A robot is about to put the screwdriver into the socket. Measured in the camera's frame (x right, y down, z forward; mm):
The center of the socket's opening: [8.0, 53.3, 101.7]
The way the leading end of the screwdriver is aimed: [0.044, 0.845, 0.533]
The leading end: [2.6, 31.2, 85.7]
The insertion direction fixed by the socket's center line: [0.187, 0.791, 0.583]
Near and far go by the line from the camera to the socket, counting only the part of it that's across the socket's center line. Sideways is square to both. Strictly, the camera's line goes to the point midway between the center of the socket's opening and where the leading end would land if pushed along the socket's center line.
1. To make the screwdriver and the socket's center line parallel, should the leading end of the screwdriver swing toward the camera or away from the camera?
away
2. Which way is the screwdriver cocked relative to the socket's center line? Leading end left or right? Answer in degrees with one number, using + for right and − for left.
-9
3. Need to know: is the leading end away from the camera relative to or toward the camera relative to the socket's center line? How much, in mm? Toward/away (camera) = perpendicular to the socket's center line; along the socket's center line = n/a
away, 0.3 mm
